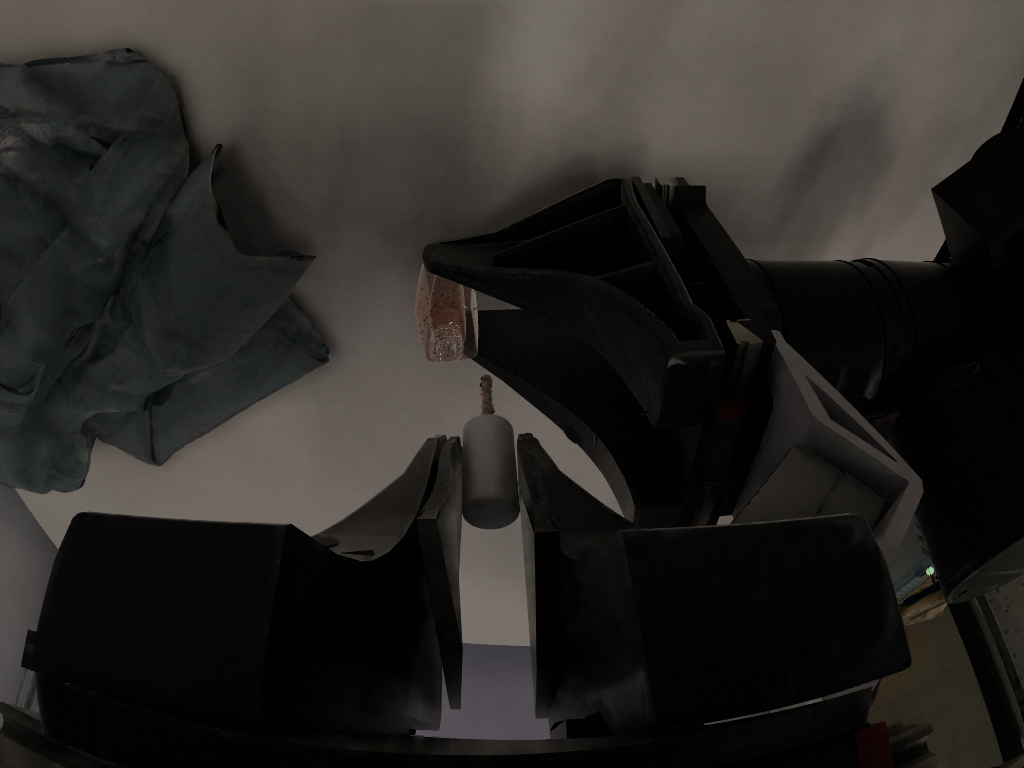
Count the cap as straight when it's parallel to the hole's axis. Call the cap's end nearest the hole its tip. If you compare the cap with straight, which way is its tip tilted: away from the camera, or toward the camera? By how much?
Away from the camera, 1.6 degrees
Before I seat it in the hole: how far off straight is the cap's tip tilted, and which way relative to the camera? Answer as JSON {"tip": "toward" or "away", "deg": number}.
{"tip": "away", "deg": 1.6}
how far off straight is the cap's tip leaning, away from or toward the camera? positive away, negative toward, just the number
+1.6°
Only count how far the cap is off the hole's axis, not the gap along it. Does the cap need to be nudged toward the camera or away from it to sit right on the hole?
Toward it
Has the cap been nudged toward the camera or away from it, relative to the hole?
Away from it
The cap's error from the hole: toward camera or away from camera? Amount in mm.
Away from camera, 3.0 mm.
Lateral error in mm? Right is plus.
13.5 mm
